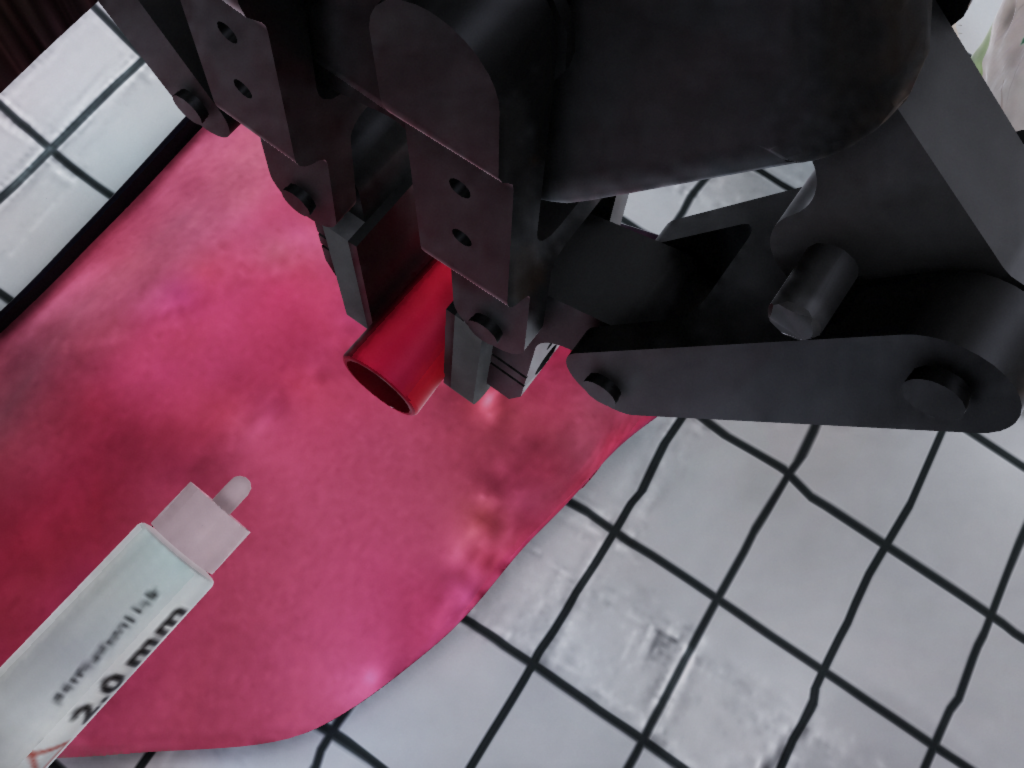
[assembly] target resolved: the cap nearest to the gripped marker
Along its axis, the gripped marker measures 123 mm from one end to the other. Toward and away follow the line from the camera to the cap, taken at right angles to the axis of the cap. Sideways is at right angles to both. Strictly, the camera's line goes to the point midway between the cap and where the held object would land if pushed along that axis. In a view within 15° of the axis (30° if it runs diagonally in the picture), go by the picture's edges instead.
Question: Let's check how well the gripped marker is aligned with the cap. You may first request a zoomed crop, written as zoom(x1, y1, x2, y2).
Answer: zoom(0, 148, 620, 768)
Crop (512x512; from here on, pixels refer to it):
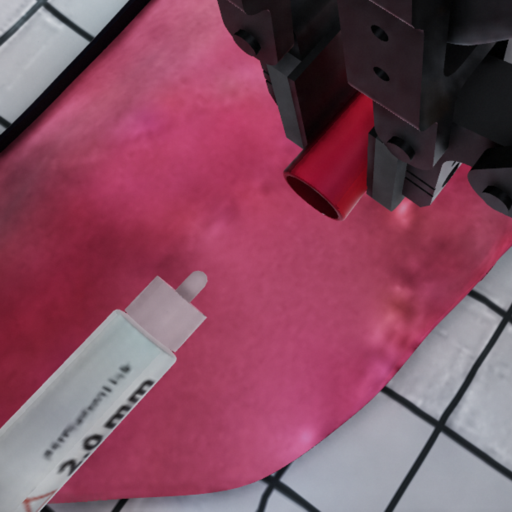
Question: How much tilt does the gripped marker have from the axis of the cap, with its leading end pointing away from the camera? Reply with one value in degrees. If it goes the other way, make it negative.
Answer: -1.8
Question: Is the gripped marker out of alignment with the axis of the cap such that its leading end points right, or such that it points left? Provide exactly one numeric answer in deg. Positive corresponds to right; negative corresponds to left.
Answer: 2.8
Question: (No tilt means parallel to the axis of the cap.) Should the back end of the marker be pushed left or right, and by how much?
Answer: Right, 2.8°
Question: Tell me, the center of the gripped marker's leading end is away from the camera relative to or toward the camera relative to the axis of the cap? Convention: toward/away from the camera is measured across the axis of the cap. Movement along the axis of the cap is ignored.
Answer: Toward
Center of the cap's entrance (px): (312, 197)
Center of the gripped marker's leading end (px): (204, 273)
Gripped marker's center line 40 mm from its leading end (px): (47, 440)
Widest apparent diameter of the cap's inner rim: 66 px
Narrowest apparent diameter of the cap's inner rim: 14 px
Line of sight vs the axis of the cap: 77.7°
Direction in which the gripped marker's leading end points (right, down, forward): [0.62, -0.73, 0.28]
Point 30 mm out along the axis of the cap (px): (218, 311)
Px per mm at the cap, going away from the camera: 1.0
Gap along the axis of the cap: 25.9 mm
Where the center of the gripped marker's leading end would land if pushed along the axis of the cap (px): (288, 174)
